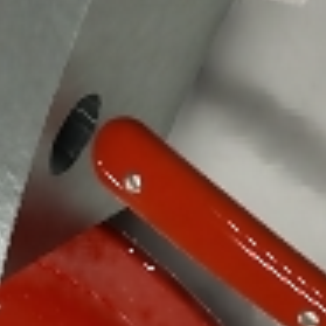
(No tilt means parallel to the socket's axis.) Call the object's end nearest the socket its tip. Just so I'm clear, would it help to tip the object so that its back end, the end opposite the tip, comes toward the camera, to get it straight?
No
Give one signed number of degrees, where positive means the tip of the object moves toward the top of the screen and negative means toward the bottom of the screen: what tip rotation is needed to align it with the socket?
-3
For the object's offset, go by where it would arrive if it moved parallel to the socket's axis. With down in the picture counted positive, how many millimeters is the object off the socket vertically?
-3.8 mm
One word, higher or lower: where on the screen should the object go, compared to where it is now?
lower
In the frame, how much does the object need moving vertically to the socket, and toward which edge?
3.8 mm, toward the bottom edge
